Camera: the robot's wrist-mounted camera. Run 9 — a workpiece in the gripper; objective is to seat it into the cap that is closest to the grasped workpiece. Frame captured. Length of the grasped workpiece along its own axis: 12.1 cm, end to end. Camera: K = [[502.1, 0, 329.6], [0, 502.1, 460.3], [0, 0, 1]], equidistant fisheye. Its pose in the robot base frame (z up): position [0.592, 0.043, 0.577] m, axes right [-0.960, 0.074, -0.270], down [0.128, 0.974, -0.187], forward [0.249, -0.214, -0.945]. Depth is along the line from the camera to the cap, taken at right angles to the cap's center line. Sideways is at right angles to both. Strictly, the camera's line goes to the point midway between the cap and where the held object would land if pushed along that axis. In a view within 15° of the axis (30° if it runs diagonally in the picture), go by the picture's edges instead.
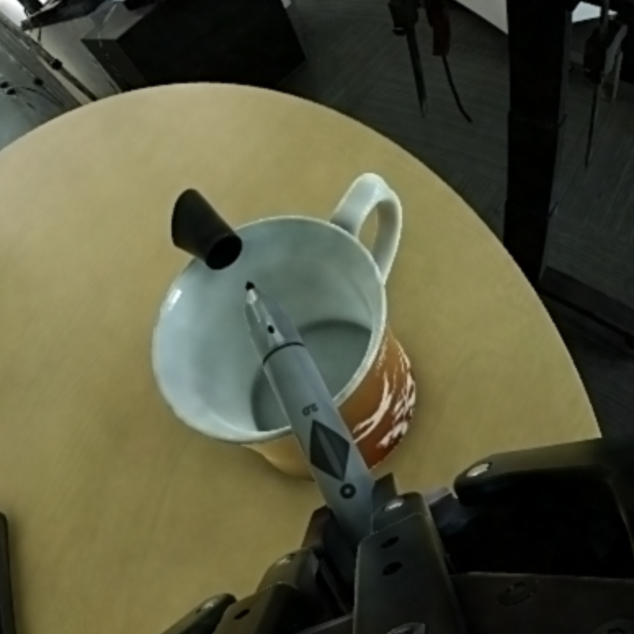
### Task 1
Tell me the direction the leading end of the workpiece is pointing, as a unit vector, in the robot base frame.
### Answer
[0.36, -0.93, -0.02]
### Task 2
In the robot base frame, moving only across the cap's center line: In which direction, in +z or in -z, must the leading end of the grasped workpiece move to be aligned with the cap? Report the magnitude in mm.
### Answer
+z, 2 mm
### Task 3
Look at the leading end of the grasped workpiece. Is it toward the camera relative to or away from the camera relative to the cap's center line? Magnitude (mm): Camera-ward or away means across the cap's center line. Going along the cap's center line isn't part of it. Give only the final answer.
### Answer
Away, 2 mm
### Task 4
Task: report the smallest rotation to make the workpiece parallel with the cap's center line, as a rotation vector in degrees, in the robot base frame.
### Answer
[-2, -1, 12]
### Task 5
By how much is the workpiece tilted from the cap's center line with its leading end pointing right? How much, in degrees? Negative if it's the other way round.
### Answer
11
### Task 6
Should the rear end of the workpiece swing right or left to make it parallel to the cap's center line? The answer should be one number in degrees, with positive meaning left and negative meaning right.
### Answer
-11
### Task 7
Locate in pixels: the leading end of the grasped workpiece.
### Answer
[246, 280]
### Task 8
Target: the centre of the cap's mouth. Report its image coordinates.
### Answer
[224, 252]
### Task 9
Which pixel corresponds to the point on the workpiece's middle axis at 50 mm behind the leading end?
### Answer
[300, 391]
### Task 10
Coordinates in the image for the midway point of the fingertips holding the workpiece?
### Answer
[369, 521]
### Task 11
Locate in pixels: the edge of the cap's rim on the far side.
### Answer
[232, 261]
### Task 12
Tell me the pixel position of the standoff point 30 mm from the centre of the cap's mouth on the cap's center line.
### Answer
[266, 299]
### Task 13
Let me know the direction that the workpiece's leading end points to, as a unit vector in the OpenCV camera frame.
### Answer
[-0.41, -0.86, 0.31]
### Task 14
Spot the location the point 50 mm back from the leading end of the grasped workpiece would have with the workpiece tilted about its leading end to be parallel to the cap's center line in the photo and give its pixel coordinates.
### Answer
[328, 374]
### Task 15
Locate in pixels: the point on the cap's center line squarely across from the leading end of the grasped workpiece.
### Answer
[246, 276]
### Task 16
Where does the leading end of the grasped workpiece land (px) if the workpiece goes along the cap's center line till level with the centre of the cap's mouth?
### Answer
[225, 256]
